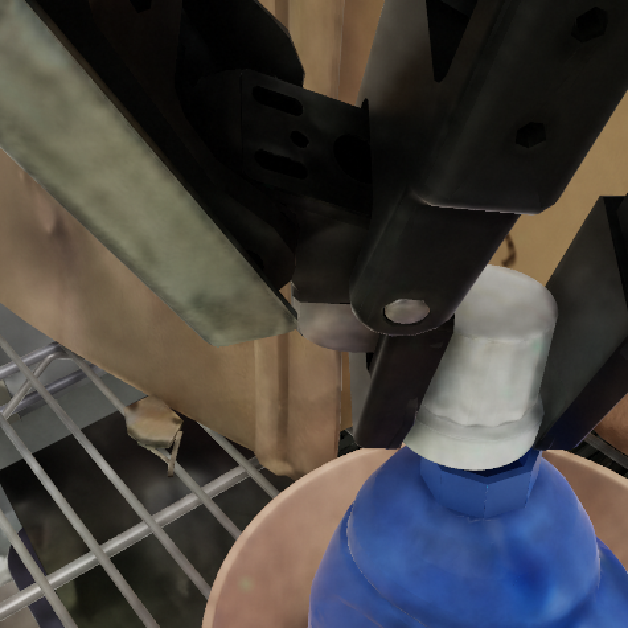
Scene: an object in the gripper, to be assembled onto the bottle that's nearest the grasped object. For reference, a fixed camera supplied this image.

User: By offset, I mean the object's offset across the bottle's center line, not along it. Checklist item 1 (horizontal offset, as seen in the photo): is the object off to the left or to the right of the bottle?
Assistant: Left

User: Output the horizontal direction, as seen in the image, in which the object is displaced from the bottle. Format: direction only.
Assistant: left

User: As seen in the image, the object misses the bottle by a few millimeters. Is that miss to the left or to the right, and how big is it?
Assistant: To the left, 3.6 mm

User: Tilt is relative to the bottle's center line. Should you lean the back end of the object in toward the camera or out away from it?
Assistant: toward

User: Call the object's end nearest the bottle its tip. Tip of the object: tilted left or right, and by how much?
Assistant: Left by 5°

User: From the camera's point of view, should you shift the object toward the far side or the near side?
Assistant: The near side
